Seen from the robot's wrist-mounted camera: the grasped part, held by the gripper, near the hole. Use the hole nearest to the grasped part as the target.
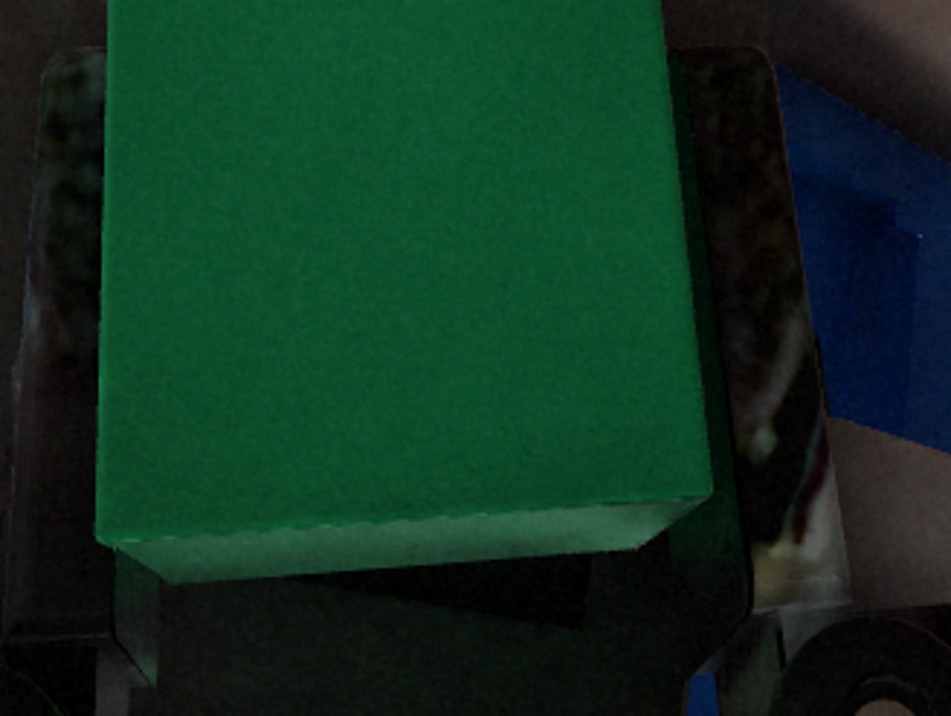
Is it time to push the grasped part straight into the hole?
Not yet. Twist the grasped part 14° clockwise, as seen from its rear end. Then slide it straight in.

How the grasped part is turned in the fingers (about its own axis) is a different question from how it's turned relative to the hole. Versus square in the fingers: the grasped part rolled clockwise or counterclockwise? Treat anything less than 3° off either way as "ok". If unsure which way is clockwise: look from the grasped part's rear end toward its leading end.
ok
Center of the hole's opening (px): (396, 343)
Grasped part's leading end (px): (397, 327)
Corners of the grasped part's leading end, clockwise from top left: (171, 122), (601, 100), (642, 549), (166, 585)
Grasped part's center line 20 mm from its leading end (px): (397, 270)
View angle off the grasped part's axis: 11°

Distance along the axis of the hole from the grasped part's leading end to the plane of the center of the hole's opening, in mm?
Unclear from nearly end-on: about 0 to 16 mm. A look from the side would help.
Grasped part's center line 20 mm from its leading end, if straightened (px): (392, 268)
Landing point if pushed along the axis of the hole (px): (399, 344)
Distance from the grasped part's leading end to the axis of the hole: 0.3 mm
